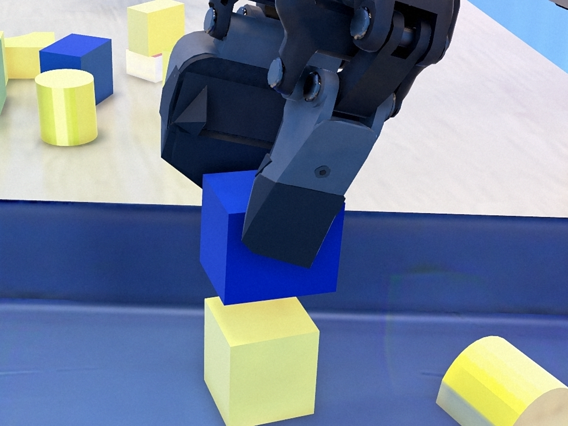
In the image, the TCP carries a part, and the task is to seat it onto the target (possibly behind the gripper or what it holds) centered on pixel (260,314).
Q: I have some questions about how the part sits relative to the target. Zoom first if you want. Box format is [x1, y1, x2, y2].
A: [170, 170, 410, 410]
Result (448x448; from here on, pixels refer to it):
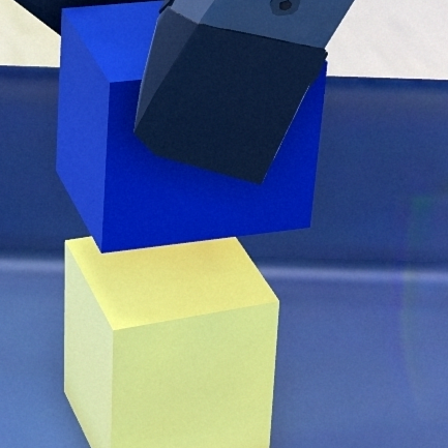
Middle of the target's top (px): (169, 269)
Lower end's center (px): (180, 198)
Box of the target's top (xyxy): [63, 215, 280, 329]
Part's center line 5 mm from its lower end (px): (182, 172)
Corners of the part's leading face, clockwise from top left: (55, 170), (252, 149), (310, 227), (101, 253)
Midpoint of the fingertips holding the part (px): (162, 114)
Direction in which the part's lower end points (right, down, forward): [-0.07, 0.89, 0.44]
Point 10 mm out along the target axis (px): (171, 217)
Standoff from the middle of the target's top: 10.4 mm
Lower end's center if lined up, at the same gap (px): (171, 215)
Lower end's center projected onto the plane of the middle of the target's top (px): (178, 251)
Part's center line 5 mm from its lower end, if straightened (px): (181, 172)
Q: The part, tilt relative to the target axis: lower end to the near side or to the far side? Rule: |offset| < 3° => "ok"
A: ok
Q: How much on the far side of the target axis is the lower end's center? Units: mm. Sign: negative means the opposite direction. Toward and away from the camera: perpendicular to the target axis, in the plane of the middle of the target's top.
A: +5.7
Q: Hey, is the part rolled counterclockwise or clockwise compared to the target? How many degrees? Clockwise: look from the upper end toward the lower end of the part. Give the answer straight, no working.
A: Clockwise, 1°
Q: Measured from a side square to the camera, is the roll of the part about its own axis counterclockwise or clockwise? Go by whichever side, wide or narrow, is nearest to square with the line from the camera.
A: Counterclockwise
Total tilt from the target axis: 2°
